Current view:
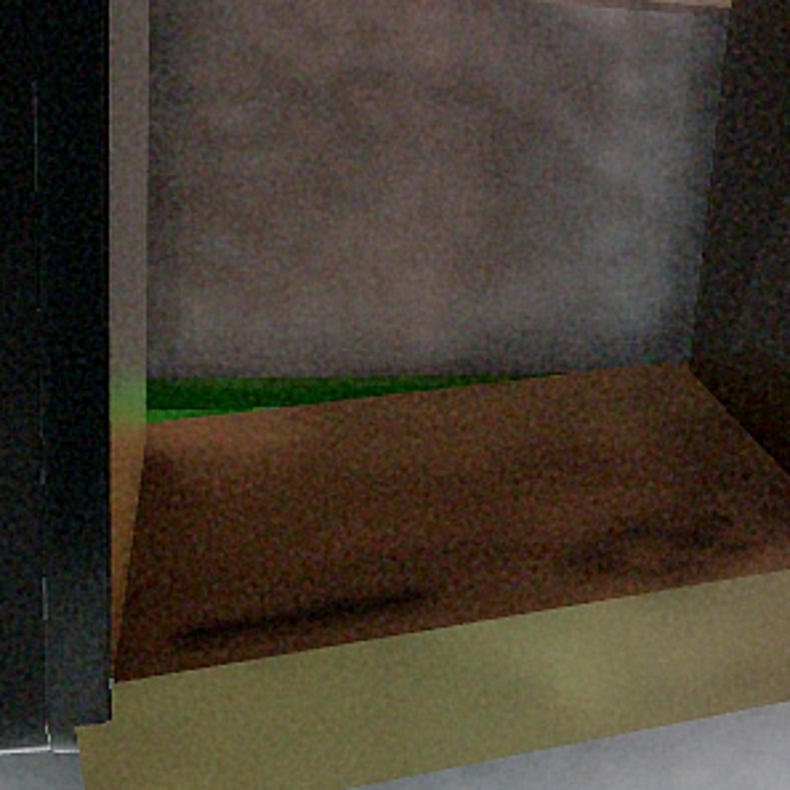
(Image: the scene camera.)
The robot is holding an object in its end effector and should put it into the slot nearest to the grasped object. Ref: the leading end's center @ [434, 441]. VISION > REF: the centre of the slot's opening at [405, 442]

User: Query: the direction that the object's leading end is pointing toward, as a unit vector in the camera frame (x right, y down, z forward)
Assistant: [-0.33, -0.27, 0.90]
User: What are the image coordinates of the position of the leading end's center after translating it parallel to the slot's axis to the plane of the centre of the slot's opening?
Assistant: [424, 415]
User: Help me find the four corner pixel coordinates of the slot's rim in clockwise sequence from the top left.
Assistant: [102, 390], [672, 380], [662, 485], [104, 511]
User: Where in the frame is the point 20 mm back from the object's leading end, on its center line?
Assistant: [499, 631]
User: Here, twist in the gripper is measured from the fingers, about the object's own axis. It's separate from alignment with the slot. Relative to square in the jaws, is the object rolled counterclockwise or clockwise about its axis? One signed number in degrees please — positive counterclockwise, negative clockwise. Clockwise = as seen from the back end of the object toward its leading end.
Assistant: 6.7
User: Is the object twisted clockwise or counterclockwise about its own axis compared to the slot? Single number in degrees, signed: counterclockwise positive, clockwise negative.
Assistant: 6.5
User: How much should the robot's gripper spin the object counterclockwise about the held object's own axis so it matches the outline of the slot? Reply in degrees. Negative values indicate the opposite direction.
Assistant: -6.5
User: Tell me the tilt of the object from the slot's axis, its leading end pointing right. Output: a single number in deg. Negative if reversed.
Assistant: 1.1
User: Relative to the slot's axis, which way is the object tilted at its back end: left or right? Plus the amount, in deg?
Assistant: Left, 1.1°
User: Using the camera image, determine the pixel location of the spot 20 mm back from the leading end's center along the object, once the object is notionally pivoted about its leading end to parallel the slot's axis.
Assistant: [511, 633]
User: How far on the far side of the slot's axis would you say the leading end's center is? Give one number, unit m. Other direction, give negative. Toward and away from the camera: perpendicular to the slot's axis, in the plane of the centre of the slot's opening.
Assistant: -0.0010
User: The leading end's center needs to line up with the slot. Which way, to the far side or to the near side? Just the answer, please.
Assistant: Far side
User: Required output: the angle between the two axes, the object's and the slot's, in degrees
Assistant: 1.3°
